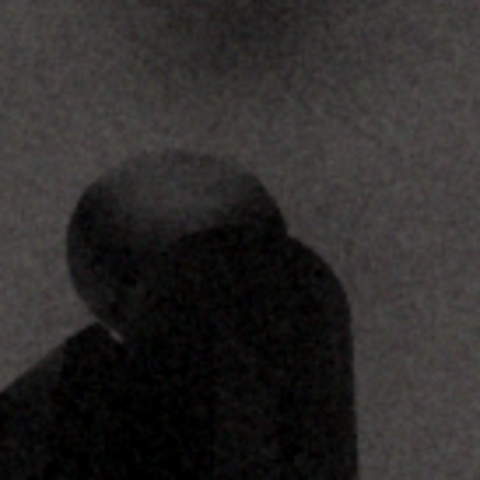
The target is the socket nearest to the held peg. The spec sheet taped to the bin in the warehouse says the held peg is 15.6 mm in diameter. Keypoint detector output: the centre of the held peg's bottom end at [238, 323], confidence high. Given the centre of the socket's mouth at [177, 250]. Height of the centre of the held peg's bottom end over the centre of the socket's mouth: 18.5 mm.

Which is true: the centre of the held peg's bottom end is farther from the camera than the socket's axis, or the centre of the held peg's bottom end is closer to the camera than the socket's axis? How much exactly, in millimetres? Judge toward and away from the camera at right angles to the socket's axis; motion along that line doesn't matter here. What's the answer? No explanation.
4 mm closer
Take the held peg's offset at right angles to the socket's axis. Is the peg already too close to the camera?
Yes
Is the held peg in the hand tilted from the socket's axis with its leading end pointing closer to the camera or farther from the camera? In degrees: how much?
1° closer
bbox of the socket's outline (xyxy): [67, 149, 287, 349]
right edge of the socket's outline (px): [288, 255]
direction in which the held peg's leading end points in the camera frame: [0.05, -0.35, 0.93]
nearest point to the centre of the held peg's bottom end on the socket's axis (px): [170, 367]
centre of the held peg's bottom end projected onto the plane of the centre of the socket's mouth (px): [239, 210]
